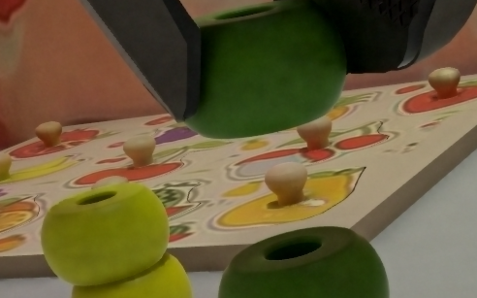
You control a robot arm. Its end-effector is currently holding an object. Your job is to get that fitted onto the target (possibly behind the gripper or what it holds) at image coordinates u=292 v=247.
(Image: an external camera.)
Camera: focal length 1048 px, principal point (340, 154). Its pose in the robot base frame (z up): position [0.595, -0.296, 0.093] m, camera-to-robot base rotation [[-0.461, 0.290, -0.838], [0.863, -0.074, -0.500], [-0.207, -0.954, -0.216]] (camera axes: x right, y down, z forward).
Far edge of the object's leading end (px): (263, 106)
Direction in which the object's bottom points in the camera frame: [0.18, 0.95, 0.25]
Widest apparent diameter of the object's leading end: 150 px
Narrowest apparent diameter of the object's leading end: 31 px
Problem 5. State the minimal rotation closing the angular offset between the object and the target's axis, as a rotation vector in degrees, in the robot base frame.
[2, -1, 0]
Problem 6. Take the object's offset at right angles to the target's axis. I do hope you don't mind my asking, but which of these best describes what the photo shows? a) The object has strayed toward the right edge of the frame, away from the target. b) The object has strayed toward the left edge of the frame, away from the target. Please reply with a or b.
a
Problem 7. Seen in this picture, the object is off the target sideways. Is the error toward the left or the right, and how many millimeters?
Toward the right, 1 mm
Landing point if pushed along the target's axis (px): (296, 250)
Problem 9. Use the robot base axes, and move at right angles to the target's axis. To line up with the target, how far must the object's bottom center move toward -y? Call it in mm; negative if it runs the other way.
+2
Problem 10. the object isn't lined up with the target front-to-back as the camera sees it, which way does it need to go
back, away from the camera
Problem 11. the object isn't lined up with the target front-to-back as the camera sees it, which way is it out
forward, toward the camera
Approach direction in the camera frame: [0.21, 0.95, 0.22]
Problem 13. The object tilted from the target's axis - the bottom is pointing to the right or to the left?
Left
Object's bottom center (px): (266, 120)
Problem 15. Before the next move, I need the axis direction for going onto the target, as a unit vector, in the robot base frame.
[0.00, 0.00, -1.00]
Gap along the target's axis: 24 mm
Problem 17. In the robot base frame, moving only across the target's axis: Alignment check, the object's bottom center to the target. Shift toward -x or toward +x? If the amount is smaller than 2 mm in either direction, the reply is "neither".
neither
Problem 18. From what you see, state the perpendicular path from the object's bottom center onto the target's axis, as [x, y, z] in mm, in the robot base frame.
[-1.3, -1.6, 0.0]
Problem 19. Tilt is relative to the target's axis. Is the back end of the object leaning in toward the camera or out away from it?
toward
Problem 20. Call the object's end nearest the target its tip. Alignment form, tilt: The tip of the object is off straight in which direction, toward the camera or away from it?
The tip is off straight by 2° away from the camera.
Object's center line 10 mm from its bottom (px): (254, 63)
